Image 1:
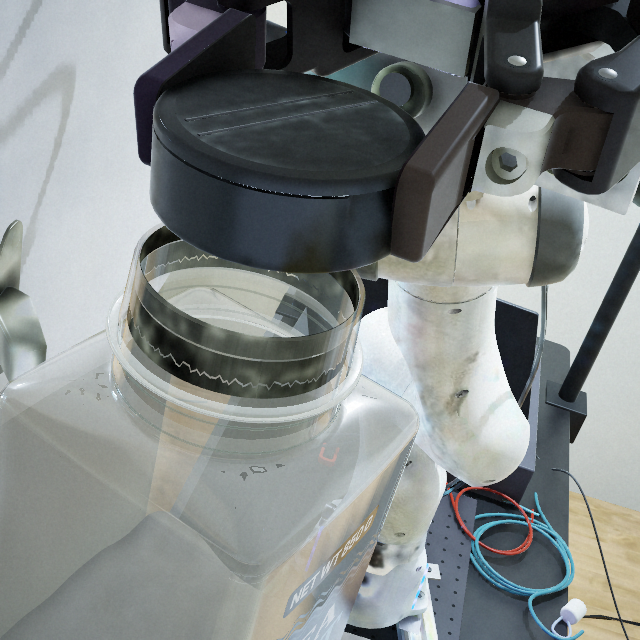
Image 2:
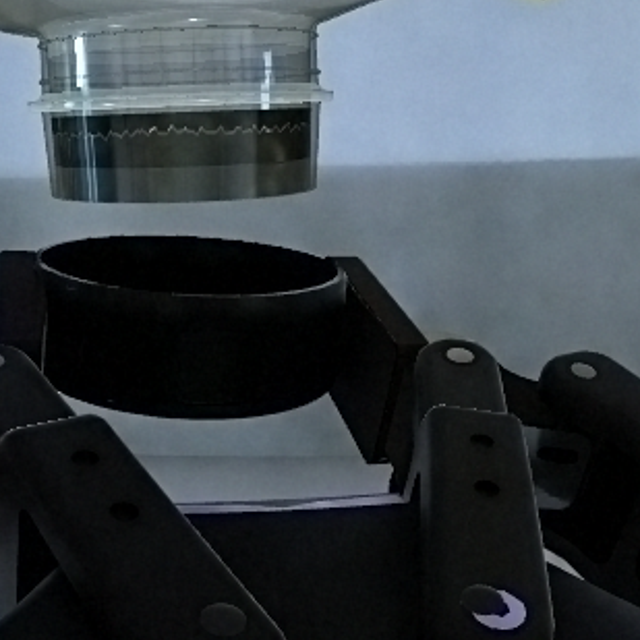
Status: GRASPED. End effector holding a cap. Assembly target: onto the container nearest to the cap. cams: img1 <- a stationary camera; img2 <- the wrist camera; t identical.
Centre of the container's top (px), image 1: (251, 271)
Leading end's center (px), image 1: (281, 204)
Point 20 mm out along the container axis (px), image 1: (271, 185)
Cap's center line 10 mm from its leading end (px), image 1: (287, 161)
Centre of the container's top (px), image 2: (183, 191)
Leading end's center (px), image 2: (189, 261)
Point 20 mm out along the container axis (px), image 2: (186, 298)
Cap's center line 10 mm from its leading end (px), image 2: (185, 317)
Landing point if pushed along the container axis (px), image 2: (187, 195)
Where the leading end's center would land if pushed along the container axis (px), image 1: (271, 250)

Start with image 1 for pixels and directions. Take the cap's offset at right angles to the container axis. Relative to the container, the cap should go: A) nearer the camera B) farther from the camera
A

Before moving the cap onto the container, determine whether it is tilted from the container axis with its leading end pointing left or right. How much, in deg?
5° right

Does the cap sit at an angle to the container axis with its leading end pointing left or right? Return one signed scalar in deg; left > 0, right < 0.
-5

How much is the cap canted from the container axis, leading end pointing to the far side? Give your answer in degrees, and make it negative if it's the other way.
1

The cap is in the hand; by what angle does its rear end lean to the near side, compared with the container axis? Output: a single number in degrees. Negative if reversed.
1

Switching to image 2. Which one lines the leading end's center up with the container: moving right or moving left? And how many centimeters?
0.07 cm left

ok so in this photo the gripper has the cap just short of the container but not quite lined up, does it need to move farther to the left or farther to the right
farther to the left
